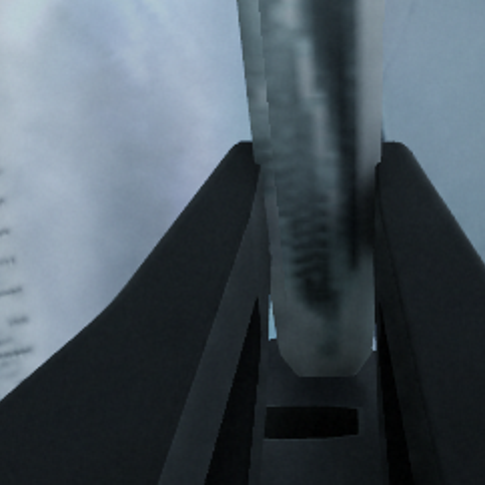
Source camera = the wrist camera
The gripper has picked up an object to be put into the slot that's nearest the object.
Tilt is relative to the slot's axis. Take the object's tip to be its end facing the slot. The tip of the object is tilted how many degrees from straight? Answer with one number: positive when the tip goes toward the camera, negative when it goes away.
-20.2°
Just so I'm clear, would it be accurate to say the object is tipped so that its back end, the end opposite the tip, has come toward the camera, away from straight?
Yes
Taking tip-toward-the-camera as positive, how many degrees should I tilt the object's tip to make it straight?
20.2 degrees
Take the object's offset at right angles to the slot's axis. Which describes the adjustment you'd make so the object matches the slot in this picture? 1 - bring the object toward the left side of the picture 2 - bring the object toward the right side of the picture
1
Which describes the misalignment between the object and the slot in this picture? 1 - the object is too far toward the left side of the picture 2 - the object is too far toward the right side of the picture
2
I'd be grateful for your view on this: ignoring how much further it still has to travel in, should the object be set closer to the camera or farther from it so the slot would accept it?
closer
